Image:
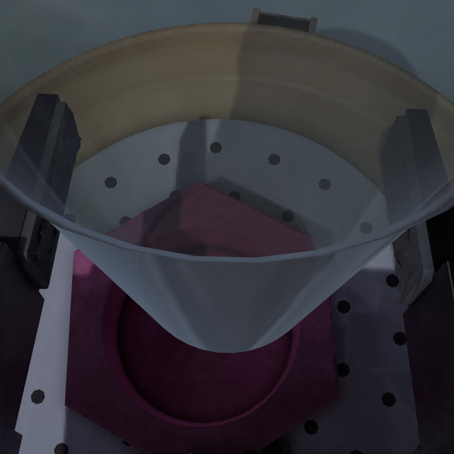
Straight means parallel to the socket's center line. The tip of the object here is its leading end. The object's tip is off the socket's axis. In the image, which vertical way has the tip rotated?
Down

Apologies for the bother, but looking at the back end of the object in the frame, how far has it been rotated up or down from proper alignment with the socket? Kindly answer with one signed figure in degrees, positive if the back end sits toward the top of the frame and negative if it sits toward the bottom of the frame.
+6°

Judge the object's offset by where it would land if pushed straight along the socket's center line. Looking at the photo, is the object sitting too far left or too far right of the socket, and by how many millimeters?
Too far right, 9 mm

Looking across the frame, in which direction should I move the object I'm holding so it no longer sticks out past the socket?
To the left.

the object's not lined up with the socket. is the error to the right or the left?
to the right

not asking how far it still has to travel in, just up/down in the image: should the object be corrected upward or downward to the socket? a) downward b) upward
a

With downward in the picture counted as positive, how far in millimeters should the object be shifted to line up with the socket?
+16 mm

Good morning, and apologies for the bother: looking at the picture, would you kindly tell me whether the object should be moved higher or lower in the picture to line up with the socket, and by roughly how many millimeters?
Lower, by 16 mm
